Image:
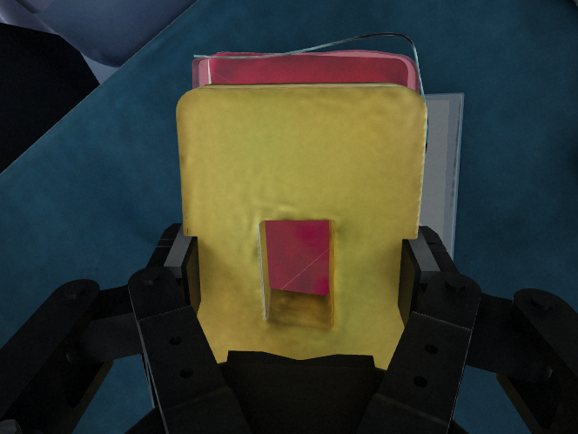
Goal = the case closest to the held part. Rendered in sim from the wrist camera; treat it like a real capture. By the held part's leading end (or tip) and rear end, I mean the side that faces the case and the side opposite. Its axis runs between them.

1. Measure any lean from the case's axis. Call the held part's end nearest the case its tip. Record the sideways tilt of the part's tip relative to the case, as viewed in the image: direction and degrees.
Left, 7°
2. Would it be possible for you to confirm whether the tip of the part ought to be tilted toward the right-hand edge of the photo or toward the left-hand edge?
It ought to be tilted toward the right-hand edge.
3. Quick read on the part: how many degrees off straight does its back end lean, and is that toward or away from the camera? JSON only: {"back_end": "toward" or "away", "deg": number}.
{"back_end": "away", "deg": 3}
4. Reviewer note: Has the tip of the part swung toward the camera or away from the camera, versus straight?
The tip has swung 3° toward the camera.
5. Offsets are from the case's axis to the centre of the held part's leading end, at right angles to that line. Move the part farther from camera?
No
